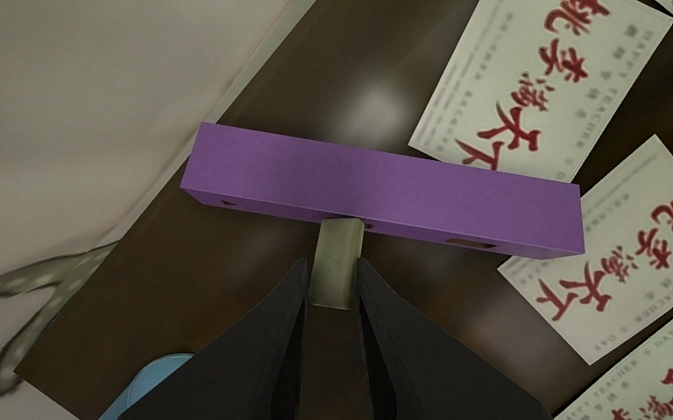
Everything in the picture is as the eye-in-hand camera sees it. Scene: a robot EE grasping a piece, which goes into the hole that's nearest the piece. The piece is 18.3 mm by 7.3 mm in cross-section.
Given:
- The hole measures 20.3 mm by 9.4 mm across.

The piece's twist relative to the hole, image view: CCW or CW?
CCW
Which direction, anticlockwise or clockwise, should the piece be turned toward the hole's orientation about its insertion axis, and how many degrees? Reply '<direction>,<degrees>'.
clockwise,31
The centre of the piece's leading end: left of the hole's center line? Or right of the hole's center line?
Left
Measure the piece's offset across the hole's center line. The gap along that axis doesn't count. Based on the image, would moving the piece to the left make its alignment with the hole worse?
Yes
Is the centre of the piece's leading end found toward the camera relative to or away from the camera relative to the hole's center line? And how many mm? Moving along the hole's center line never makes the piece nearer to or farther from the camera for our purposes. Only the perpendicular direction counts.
9.1 mm toward
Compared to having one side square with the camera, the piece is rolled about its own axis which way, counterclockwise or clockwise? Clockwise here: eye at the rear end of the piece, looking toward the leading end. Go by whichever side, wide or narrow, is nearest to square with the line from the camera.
Counterclockwise
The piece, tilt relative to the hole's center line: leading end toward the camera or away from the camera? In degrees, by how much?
6° away
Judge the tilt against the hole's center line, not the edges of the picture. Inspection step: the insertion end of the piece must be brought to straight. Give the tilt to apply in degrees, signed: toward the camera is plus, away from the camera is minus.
6°
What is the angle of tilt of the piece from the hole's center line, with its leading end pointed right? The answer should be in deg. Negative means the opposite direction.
0
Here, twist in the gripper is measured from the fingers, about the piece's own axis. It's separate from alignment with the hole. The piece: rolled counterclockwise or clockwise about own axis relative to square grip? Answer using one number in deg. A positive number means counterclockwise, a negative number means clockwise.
28
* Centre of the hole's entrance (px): [349, 223]
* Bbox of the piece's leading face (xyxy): [321, 216, 365, 224]
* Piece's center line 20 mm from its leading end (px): [335, 265]
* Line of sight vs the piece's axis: 70°
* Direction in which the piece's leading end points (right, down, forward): [0.16, -0.91, 0.37]
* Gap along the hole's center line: 1.4 mm
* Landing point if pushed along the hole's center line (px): [343, 217]
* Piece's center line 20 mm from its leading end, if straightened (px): [336, 266]
